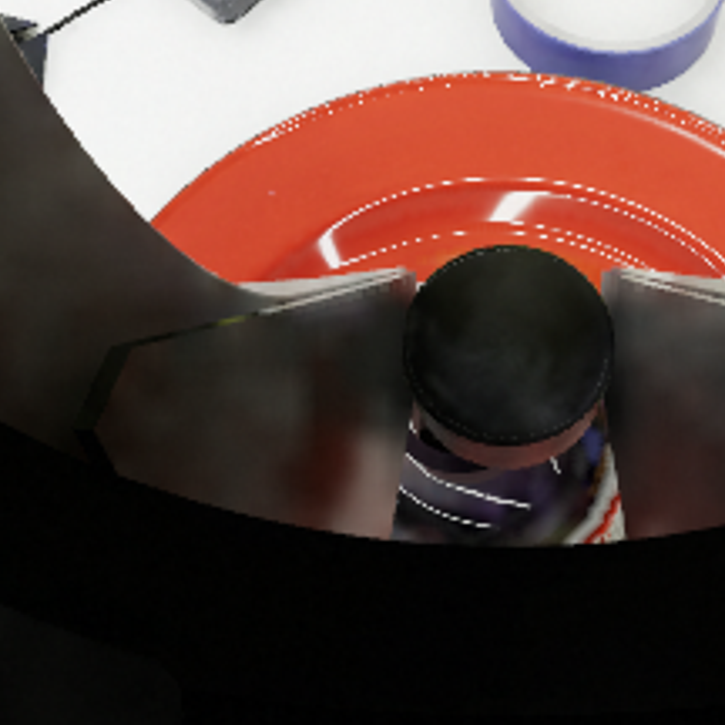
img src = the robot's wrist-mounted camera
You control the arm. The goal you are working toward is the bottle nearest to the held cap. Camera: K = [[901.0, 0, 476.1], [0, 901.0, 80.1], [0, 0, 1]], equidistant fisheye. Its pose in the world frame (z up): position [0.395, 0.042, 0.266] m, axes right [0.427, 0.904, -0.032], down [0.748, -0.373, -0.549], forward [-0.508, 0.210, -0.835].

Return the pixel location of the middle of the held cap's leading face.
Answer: [508, 377]

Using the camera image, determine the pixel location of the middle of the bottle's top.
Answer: [460, 399]

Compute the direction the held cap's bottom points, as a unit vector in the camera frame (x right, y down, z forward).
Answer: [0.03, 0.54, 0.84]

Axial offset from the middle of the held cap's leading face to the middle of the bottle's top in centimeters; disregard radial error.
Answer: Unclear when looking along the axis: about 0 to 0.7 cm. A side view would help.

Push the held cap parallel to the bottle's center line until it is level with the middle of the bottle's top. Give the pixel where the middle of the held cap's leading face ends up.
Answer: [508, 382]

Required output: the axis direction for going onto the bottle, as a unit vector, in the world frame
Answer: [0.00, 0.00, -1.00]

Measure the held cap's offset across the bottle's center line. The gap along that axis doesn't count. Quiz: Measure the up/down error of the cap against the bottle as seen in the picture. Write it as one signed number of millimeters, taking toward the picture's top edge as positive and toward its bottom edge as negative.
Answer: +2 mm

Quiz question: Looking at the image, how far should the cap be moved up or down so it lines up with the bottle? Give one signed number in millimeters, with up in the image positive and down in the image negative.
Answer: -2 mm

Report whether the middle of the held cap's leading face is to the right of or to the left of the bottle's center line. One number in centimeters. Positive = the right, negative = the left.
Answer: 0.7

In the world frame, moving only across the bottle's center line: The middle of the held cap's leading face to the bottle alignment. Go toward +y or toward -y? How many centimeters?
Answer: -y, 0.7 cm

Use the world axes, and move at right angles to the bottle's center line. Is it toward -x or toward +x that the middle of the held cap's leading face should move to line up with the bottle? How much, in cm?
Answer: -x, 0.1 cm

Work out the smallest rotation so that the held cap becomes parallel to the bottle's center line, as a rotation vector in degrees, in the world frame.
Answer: [0, -1, 0]

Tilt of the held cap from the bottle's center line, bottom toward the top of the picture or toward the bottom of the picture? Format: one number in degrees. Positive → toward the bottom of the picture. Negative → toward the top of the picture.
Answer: -1
